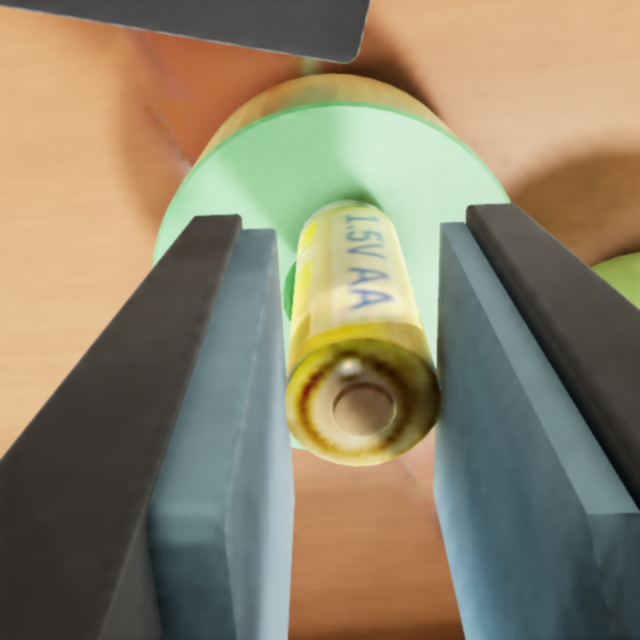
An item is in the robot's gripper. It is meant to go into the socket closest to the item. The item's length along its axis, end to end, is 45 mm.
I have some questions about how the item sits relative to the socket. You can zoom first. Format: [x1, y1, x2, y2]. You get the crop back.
[100, 60, 450, 410]
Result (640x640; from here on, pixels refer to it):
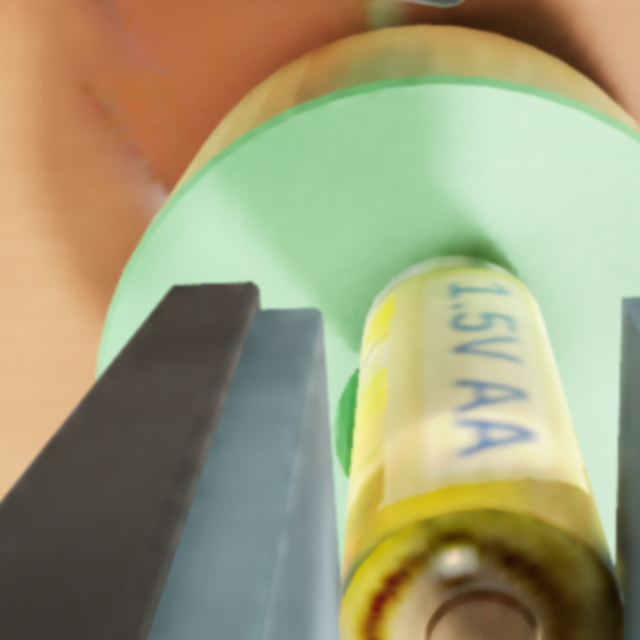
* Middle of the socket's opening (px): (438, 431)
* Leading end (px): (453, 341)
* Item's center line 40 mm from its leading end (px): (479, 591)
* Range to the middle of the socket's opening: 11.1 cm
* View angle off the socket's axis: 22°
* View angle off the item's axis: 19°
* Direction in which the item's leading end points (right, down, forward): [0.00, -0.41, 0.91]
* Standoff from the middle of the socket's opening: 0.13 cm
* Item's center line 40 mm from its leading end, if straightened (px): (491, 584)
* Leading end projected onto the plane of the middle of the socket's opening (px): (453, 336)
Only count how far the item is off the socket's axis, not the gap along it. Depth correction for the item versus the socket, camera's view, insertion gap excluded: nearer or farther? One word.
farther
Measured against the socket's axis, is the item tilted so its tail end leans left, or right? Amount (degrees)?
Left, 1°
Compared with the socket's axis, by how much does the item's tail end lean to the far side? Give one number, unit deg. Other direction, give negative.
1
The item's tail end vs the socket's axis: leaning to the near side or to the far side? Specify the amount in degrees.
Far side, 1°
